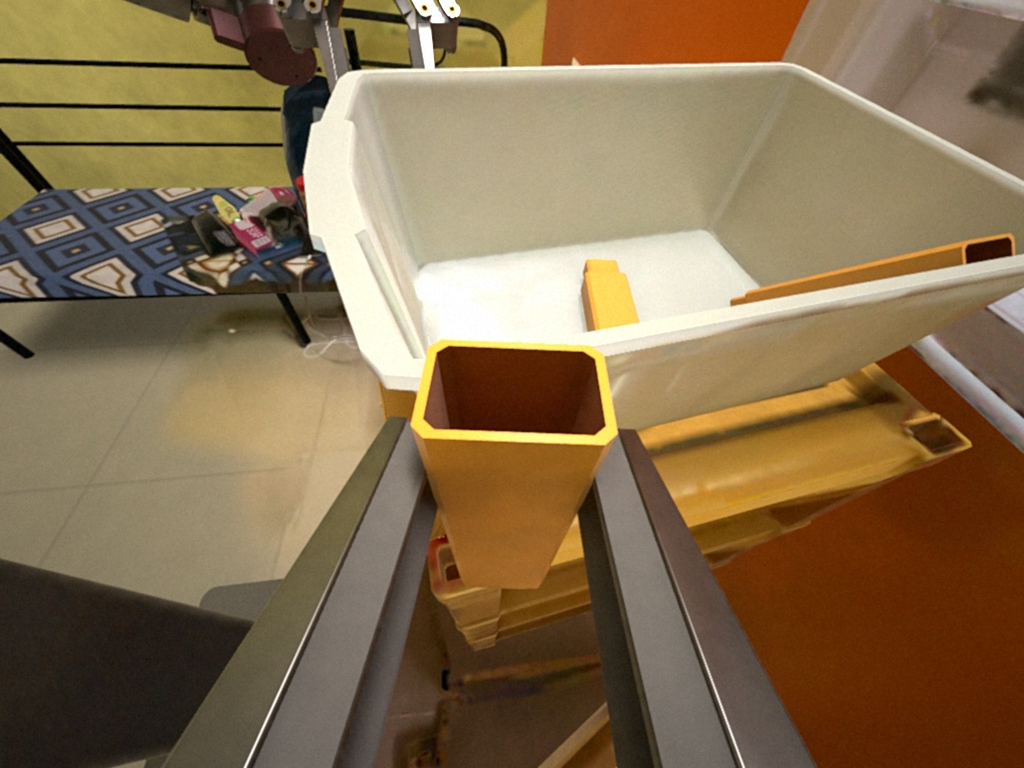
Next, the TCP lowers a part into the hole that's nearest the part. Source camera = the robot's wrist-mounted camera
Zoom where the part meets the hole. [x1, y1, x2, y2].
[420, 450, 650, 680]
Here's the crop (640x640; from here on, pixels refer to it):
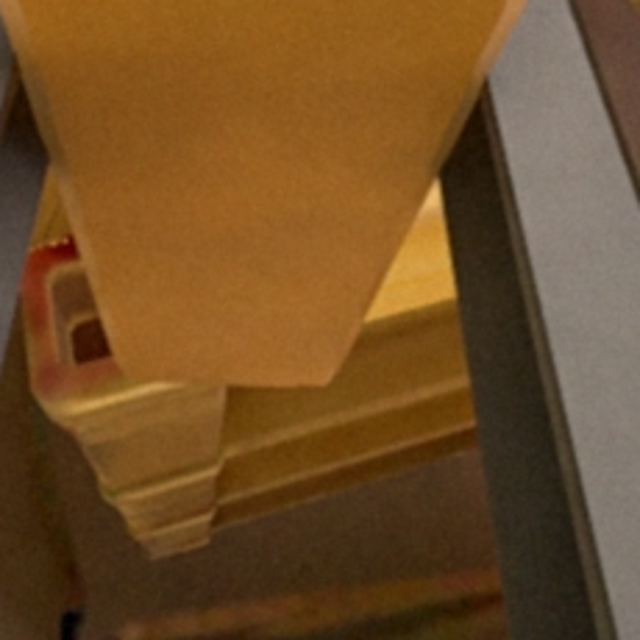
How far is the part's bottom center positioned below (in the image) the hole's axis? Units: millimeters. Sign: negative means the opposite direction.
+5.7
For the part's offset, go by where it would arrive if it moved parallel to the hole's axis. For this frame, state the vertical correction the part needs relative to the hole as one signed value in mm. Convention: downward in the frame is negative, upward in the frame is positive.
+5.7 mm
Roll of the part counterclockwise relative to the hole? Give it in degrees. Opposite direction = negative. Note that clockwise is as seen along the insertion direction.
-16
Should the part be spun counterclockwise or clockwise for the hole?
Counterclockwise
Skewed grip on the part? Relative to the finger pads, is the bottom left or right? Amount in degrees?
0°
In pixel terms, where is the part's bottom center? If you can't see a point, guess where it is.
(227, 332)
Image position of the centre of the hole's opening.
(128, 297)
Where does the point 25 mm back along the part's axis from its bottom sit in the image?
(230, 294)
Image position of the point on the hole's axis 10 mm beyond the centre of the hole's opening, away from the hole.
(125, 282)
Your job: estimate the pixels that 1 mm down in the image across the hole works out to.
6.2
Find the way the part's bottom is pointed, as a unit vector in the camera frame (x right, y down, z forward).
[-0.04, 0.62, 0.78]
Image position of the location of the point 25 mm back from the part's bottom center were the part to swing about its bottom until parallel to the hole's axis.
(232, 294)
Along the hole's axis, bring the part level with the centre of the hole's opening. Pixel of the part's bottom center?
(227, 334)
